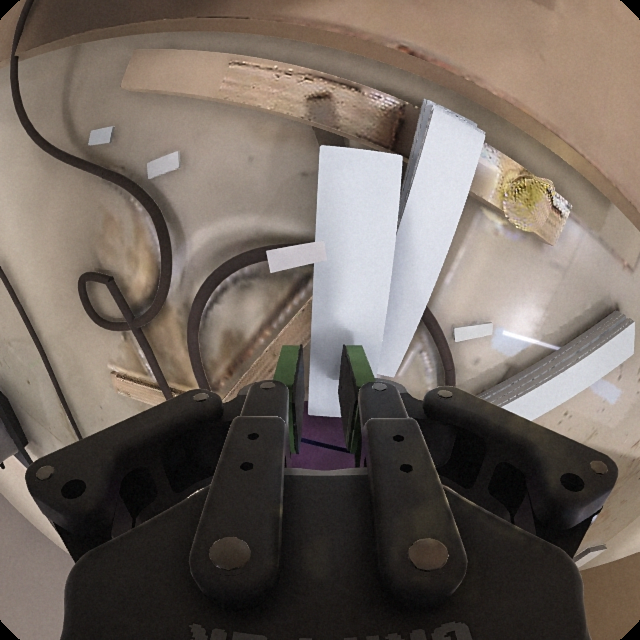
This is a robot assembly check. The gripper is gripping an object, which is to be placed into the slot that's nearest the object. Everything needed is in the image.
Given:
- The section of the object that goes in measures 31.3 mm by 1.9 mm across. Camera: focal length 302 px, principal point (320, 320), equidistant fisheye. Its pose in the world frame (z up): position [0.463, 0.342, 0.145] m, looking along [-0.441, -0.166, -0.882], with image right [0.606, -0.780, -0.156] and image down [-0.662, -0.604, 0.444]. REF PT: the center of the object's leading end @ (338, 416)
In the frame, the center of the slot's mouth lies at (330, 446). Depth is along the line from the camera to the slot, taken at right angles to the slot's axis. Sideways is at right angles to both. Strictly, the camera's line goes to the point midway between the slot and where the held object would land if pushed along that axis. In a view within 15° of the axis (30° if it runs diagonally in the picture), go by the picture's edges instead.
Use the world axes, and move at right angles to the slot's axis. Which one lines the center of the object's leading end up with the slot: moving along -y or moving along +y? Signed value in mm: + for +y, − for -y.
0
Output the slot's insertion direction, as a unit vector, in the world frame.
[-0.93, -0.38, 0.00]
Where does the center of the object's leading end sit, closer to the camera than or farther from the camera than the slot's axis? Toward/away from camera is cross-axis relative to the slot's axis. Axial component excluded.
Farther
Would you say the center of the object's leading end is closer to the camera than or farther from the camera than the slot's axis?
Farther
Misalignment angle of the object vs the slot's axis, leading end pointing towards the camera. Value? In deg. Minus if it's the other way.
6
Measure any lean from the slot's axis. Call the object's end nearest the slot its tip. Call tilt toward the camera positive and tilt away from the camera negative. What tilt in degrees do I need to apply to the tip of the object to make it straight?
-6°
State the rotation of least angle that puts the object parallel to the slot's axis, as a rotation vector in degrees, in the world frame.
[3, -8, -14]
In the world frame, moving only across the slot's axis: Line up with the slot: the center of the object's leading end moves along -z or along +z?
+z
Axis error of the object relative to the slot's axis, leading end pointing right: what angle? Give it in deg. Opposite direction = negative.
16
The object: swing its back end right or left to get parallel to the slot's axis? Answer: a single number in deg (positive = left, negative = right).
-16
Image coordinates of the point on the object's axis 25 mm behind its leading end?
(342, 373)
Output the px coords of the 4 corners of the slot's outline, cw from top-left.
(298, 437), (361, 451), (361, 455), (298, 441)
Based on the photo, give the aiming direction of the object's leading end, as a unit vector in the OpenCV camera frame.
[-0.05, 0.95, 0.31]
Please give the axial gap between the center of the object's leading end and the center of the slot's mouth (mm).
8
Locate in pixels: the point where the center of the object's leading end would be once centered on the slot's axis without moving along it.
(335, 437)
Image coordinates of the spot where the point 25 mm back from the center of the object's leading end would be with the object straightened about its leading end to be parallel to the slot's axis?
(355, 380)
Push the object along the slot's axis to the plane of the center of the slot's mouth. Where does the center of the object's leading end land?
(334, 426)
